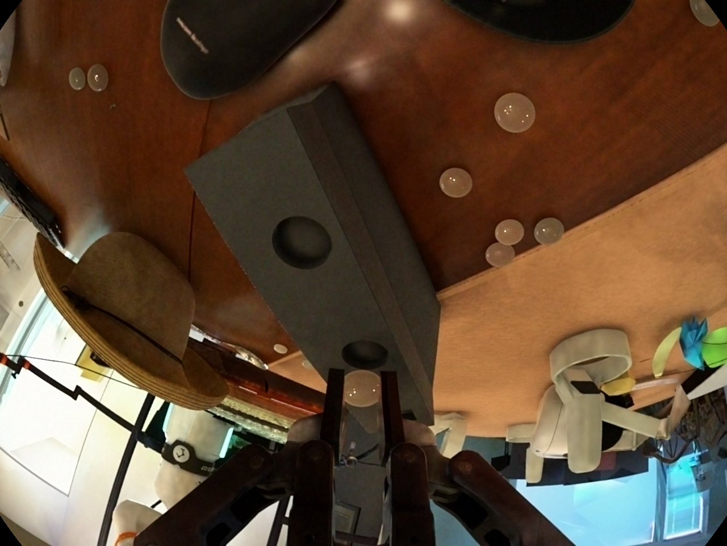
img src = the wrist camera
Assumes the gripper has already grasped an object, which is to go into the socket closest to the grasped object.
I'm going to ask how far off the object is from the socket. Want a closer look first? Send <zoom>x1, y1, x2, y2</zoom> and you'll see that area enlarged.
<zoom>310, 330, 410, 430</zoom>
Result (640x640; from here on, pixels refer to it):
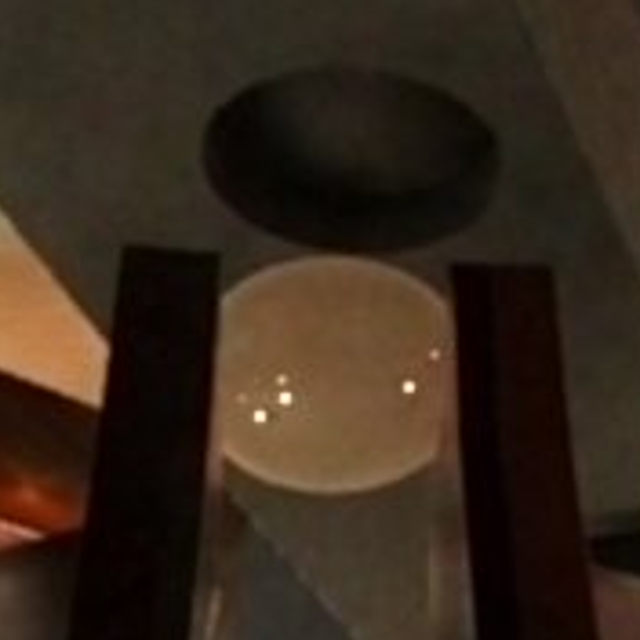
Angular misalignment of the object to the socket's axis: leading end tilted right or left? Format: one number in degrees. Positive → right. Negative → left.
-3
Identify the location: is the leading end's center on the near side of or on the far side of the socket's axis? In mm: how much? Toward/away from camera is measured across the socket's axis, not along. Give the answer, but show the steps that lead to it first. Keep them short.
Leading end at (331, 339), socket at (351, 166)
Gap along the axis ≈ 12.9 mm
Pushed straight in, it lands at (347, 199)
Its miss has a component of 33.2 px to the far side
Scale that way ≈ 8.22 px/mm
Offset = 33.2 / 8.22 = 4.0 mm
Answer: Far side, 4.0 mm
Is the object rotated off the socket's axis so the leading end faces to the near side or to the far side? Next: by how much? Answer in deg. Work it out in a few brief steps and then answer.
If it were straight, the object would be seen about 56° from end-on
It's seen about 42° from end-on
Its back end leans 56 - 42 = 14° to the near side, so its leading end points to the far side
Answer: Far side, 14 deg
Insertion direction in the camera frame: [0.09, -0.57, 0.81]
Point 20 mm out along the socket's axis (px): (325, 392)
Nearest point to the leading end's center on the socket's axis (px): (335, 308)
